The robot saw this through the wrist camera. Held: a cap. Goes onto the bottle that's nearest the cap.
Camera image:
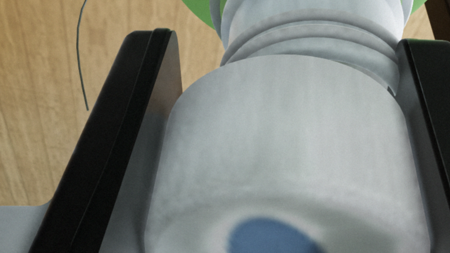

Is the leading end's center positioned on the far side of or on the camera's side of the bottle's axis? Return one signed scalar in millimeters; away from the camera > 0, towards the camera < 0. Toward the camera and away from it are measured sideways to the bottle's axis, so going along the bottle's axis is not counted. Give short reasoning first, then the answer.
Leading end at [283, 144], bottle at [314, 120]
Gap along the axis ≈ 5.7 mm
Pushed straight on, it lands at [284, 111]
Its miss has a component of 9.7 px towards the camera
Scale that way ≈ 4.83 px/mm
Offset = 9.7 / 4.83 = 2.0 mm
Answer: -2.0

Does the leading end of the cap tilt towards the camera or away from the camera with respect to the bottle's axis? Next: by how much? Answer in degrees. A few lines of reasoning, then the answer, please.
If it were straight, the cap would be seen about 52° from end-on
It's seen about 50° from end-on
Its rear end leans 52 - 50 = 2° towards the camera, so its leading end points away from the camera
Answer: Away, 2 degrees

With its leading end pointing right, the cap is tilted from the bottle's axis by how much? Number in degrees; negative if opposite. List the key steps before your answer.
Leading end at [283, 144]
10 mm back along its center line: [283, 212]
If it were straight, that would be at [282, 214]
The difference has a component of 0.5 px right
At about 8.86 px/mm, that's 0.5 / 8.86 = 0.1 mm
Its rear end leans asin(0.1 / 10) = 1° that way, so its leading end points left
Answer: -1

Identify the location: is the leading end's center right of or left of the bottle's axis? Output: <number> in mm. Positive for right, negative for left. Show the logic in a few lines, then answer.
Leading end at [283, 144], bottle at [314, 120]
Gap along the axis ≈ 5.7 mm
Pushed straight on, it lands at [284, 111]
Its miss has a component of 29.8 px left
Scale that way ≈ 7.45 px/mm
Offset = 29.8 / 7.45 = 4.0 mm
Answer: -4.0

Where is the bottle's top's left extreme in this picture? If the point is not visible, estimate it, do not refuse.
[220, 121]

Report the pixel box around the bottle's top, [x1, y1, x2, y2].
[220, 49, 413, 174]

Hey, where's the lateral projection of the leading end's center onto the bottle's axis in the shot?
[315, 154]
